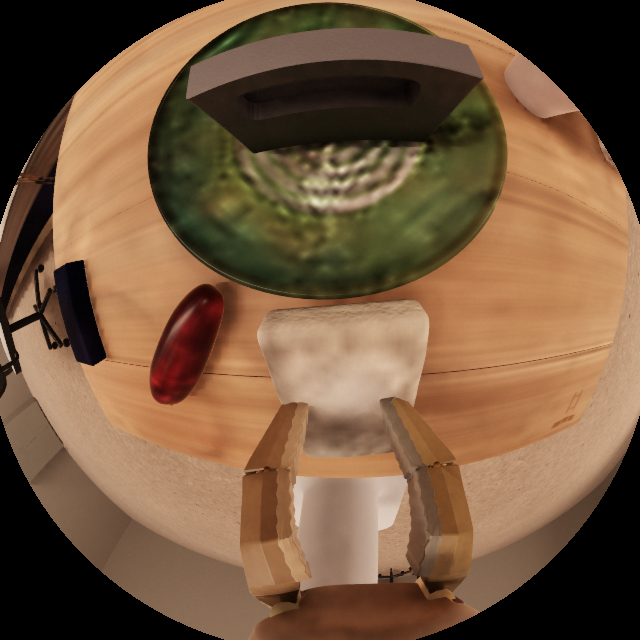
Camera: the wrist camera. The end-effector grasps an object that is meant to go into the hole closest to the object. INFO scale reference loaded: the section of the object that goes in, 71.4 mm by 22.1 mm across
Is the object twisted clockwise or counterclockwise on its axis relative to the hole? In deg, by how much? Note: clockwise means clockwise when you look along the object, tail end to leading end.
1° clockwise
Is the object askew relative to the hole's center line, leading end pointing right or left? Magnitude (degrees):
1° left
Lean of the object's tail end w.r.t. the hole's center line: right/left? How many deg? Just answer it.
1° right
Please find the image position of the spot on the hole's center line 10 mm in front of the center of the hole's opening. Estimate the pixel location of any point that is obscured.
(331, 112)
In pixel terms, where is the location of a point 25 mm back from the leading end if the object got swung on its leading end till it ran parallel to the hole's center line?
(345, 365)
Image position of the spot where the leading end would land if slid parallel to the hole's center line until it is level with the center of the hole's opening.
(322, 97)
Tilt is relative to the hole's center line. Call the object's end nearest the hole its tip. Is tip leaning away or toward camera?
toward
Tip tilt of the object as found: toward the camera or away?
As found, the tip is tilted 11° toward the camera.
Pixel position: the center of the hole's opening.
(328, 94)
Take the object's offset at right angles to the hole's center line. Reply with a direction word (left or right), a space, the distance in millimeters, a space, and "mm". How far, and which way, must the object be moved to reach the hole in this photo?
right 2.9 mm
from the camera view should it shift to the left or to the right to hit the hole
to the right
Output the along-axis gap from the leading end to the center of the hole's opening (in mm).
91.8
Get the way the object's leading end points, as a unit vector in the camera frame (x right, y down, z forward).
[-0.12, -0.86, -0.50]
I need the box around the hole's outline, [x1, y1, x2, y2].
[235, 75, 420, 120]
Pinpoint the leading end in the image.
(342, 310)
